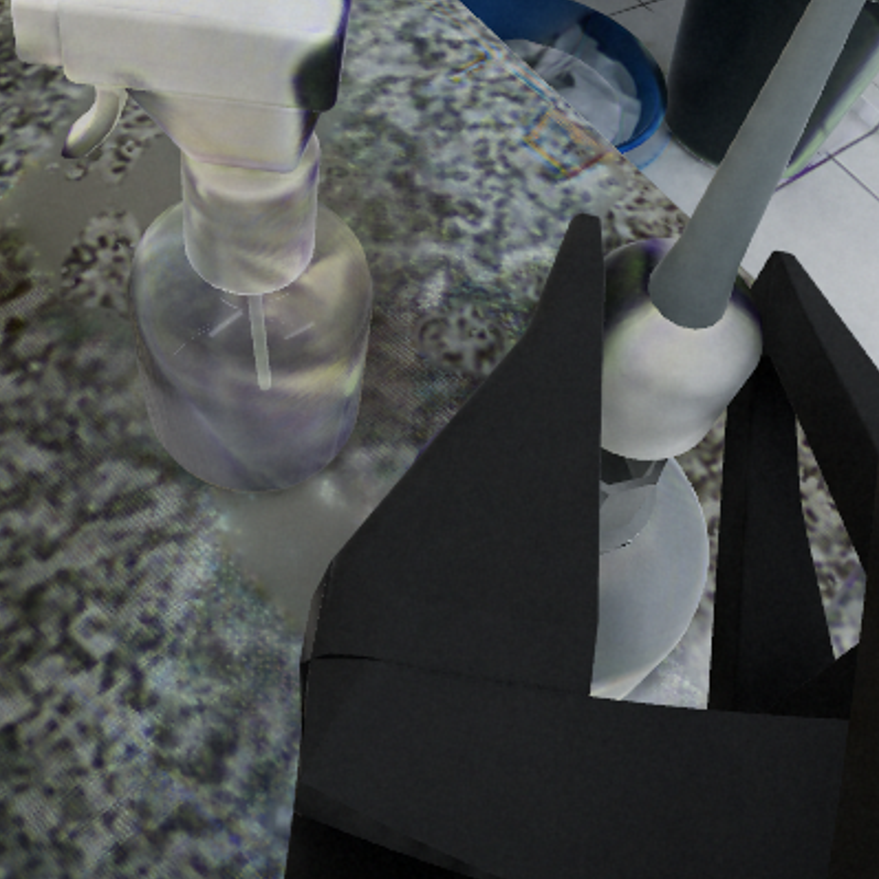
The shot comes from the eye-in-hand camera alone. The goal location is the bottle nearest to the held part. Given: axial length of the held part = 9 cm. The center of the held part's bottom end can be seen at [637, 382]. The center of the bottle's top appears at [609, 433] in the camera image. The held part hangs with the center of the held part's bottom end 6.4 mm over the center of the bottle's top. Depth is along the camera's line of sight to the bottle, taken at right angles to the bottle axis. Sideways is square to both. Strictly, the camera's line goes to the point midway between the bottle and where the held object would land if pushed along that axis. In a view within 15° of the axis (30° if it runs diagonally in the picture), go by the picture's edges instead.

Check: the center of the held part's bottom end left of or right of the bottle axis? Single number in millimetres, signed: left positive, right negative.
-0.1
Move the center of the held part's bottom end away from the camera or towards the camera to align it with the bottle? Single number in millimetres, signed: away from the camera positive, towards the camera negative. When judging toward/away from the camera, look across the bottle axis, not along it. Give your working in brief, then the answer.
Lower end at [637, 382], bottle at [609, 433]
Gap along the axis ≈ 6.4 mm
Pushed straight on, it lands at [624, 405]
Its miss has a component of 31.4 px away from the camera
Scale that way ≈ 5.45 px/mm
Offset = 31.4 / 5.45 = 5.8 mm
=> -5.8
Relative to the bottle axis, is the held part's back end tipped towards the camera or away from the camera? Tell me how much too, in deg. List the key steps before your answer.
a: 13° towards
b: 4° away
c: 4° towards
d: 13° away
If it were straight, the held part would be seen about 38° from end-on
It's seen about 34° from end-on
Its back end leans 38 - 34 = 4° towards the camera, so its lower end points away from the camera
=> c
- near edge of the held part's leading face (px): [601, 448]
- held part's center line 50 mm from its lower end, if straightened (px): [768, 135]
